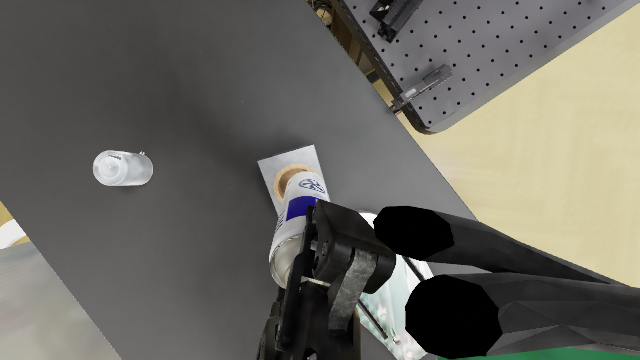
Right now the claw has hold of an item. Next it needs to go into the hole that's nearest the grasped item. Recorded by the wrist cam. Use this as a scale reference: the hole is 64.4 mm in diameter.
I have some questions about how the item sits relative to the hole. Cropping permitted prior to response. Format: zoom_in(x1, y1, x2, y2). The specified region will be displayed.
zoom_in(240, 150, 350, 260)
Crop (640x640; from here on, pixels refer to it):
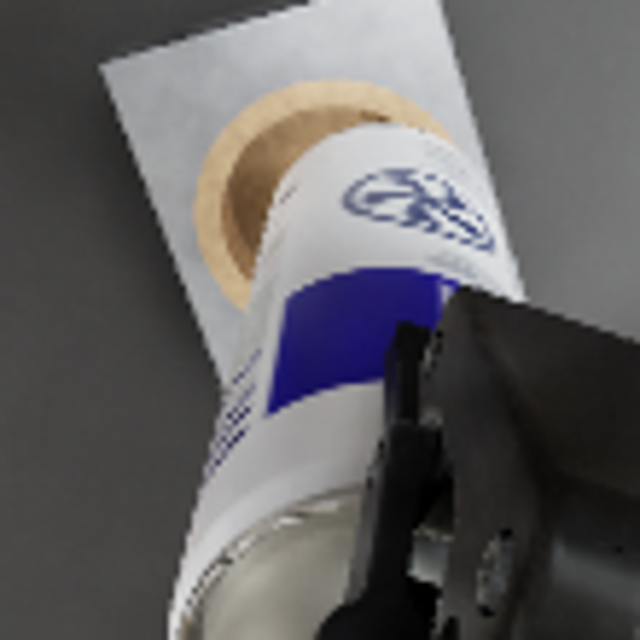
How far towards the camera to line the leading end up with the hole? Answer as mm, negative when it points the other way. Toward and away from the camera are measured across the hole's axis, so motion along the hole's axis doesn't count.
-4.8
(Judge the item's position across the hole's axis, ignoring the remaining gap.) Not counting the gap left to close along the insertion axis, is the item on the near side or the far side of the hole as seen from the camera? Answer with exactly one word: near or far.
near
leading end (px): (383, 227)
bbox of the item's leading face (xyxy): [273, 122, 492, 326]
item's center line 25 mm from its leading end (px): (384, 264)
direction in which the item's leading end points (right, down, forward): [-0.07, -0.32, 0.95]
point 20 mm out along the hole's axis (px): (333, 241)
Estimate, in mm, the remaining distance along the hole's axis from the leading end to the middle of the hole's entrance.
Can't tell exactly from this far: roughly 11 to 46 mm. A closer look would settle it.
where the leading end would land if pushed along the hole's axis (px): (384, 204)
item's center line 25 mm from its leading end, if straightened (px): (383, 261)
